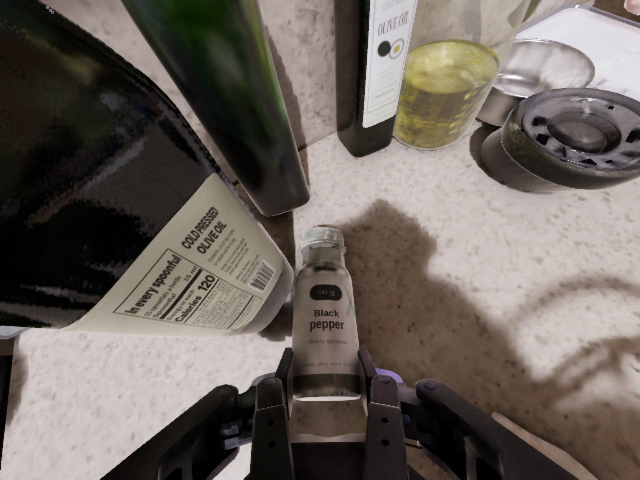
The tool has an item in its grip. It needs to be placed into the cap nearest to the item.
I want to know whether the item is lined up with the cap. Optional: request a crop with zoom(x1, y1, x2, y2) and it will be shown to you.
zoom(180, 180, 460, 460)
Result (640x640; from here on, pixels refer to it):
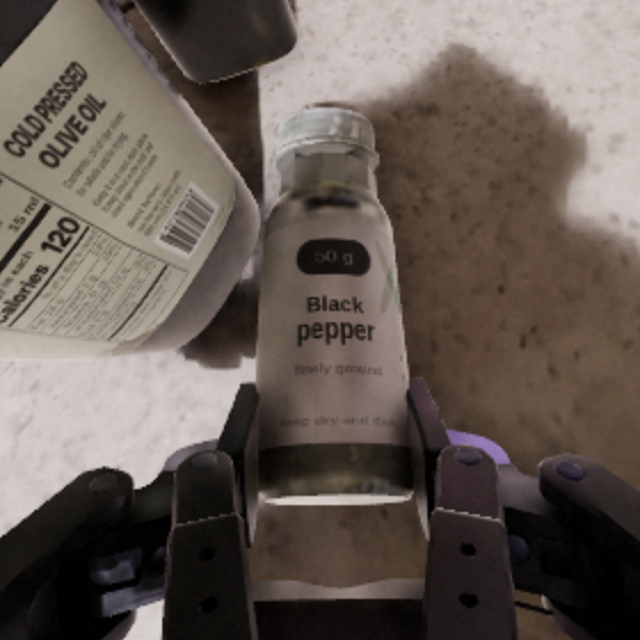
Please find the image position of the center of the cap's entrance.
(324, 165)
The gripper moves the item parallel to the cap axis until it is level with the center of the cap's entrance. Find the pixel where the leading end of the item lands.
(326, 162)
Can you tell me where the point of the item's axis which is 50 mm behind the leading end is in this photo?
(330, 310)
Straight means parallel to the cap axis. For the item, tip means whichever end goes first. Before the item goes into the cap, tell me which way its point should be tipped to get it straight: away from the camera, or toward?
Toward
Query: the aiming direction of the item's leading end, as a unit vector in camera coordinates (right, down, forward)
[-0.01, -0.77, 0.63]
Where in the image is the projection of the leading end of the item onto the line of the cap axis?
(325, 183)
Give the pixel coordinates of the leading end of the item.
(326, 180)
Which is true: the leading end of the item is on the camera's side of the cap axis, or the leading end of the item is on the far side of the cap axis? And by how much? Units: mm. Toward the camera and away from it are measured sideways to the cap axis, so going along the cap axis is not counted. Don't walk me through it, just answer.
Camera's side, 2.3 mm
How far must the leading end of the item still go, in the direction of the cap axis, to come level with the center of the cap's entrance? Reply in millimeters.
7.9 mm
